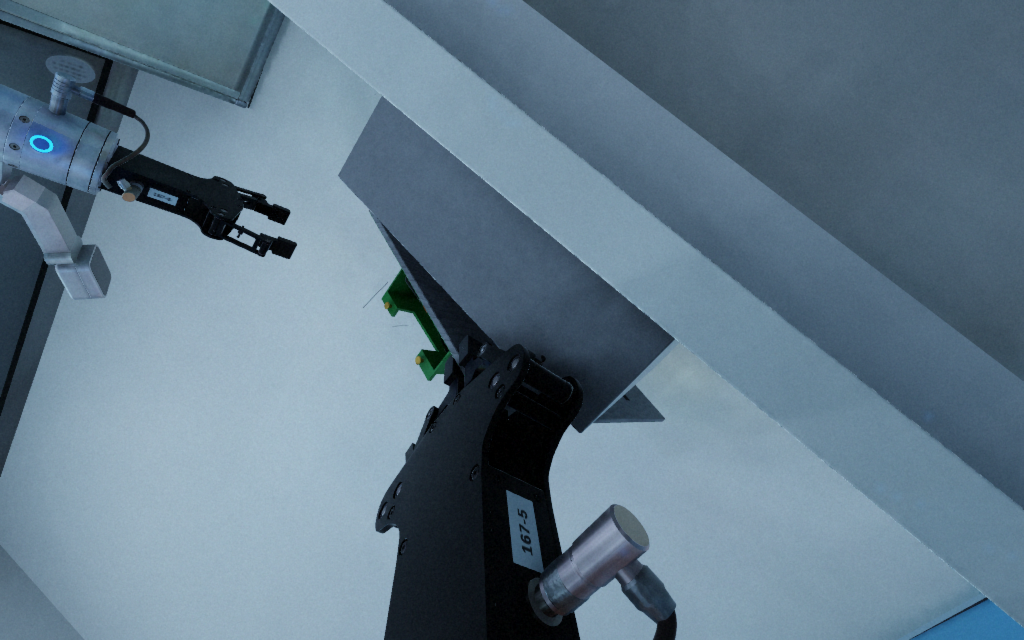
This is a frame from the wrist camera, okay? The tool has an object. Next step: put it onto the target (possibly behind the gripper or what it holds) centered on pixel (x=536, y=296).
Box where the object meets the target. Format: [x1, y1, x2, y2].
[160, 40, 760, 640]
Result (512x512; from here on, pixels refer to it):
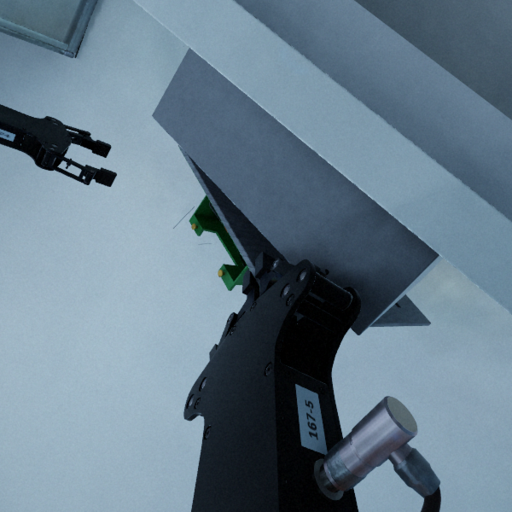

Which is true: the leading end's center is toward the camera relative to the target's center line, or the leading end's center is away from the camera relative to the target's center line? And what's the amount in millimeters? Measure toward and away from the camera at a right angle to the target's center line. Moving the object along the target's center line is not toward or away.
Hard to tell from this view: somewhere between 21.0 mm toward and 4.0 mm toward. I'd look again from closer, or from another side.

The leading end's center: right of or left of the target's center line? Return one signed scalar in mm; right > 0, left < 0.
13.4

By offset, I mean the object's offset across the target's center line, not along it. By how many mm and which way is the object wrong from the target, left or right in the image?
13.4 mm right

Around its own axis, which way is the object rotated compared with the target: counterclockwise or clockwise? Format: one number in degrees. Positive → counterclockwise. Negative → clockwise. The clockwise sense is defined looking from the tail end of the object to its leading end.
17

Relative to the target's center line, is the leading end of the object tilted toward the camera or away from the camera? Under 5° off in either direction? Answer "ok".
ok

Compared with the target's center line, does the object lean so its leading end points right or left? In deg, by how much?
1° right

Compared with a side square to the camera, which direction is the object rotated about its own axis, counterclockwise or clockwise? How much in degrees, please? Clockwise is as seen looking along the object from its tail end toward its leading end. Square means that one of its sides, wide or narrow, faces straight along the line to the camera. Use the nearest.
33° counterclockwise
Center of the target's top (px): (321, 218)
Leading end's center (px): (320, 243)
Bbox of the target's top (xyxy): [149, 115, 422, 337]
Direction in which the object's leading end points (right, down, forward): [0.61, -0.72, -0.31]
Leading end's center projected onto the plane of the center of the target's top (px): (331, 229)
